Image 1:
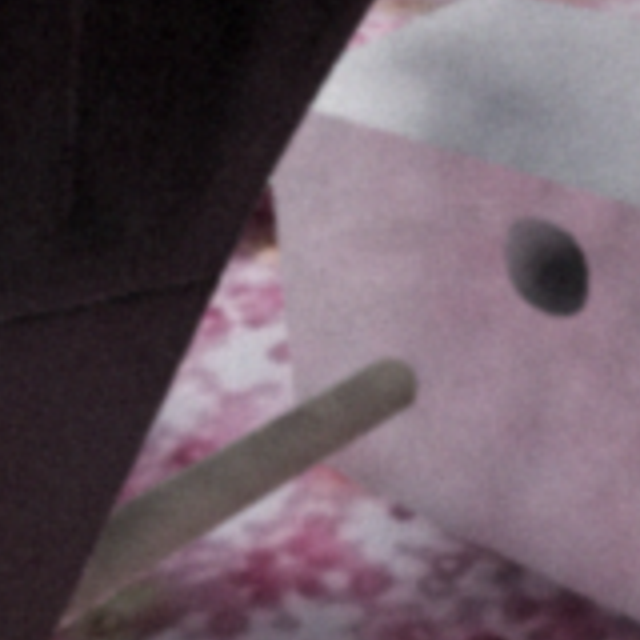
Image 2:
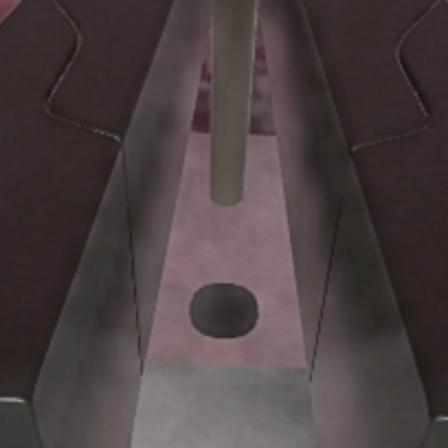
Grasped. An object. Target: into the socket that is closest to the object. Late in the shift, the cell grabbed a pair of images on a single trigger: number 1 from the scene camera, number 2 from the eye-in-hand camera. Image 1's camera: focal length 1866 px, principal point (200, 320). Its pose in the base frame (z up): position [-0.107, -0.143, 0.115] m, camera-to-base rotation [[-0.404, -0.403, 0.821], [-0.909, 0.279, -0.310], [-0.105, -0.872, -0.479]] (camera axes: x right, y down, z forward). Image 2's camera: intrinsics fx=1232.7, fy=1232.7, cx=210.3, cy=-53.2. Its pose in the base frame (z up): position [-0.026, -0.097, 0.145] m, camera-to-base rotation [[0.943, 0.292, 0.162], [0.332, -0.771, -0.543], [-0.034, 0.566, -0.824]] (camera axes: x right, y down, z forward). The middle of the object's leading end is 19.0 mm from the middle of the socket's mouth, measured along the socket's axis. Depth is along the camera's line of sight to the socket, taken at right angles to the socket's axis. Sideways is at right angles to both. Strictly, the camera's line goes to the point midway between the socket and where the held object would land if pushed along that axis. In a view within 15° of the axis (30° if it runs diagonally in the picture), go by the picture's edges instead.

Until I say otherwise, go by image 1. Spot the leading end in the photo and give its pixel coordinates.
(401, 378)
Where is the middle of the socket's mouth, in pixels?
(545, 267)
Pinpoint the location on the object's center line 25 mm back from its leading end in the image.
(173, 514)
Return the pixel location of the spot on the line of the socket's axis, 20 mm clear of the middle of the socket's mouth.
(389, 359)
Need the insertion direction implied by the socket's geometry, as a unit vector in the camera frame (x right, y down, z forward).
[0.74, -0.39, 0.55]
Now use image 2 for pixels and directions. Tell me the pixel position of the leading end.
(226, 196)
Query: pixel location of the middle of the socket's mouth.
(223, 310)
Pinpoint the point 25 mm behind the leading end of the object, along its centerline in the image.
(233, 40)
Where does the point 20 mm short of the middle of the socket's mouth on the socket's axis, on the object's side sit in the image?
(228, 203)
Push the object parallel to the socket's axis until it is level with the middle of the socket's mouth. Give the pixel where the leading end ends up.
(222, 296)
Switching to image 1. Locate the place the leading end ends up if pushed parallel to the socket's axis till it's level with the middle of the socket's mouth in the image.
(548, 290)
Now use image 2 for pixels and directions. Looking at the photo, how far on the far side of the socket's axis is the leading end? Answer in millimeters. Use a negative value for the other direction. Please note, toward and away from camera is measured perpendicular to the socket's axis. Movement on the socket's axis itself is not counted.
+2.2
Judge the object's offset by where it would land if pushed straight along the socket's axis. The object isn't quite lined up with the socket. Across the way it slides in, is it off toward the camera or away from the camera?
away
